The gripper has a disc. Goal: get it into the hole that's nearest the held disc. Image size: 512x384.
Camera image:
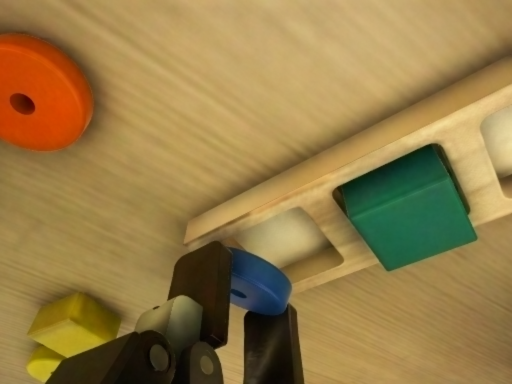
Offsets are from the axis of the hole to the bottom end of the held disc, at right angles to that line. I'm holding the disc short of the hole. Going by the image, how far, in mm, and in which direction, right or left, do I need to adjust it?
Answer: 14.0 mm, right

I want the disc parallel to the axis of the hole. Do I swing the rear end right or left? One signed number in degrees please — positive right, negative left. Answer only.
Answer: 21

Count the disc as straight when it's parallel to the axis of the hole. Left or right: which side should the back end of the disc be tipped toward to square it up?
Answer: Right

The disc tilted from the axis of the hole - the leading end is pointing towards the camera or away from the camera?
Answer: towards

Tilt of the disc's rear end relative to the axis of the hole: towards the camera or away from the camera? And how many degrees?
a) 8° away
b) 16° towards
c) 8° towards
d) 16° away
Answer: d

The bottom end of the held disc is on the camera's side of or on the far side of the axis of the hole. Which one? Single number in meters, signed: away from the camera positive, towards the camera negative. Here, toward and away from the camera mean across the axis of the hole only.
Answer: -0.0008

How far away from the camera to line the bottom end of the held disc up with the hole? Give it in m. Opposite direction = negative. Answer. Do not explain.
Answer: 0.0008

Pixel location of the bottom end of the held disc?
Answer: (247, 269)

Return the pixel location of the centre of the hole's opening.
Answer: (282, 253)

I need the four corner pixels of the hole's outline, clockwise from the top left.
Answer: (215, 244), (299, 204), (347, 262), (269, 292)

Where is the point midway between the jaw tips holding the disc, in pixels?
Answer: (240, 278)

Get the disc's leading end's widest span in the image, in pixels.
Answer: 97

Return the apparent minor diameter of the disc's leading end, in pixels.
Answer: 33

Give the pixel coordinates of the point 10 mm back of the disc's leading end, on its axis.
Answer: (237, 292)

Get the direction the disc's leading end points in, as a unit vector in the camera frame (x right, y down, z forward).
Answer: [0.37, -0.78, 0.50]

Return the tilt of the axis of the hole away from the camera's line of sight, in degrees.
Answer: 50

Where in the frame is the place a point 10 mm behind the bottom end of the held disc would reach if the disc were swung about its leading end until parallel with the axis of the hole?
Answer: (247, 291)

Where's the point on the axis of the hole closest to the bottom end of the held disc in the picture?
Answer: (283, 271)

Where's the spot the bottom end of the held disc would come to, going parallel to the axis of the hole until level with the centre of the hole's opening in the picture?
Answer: (248, 252)
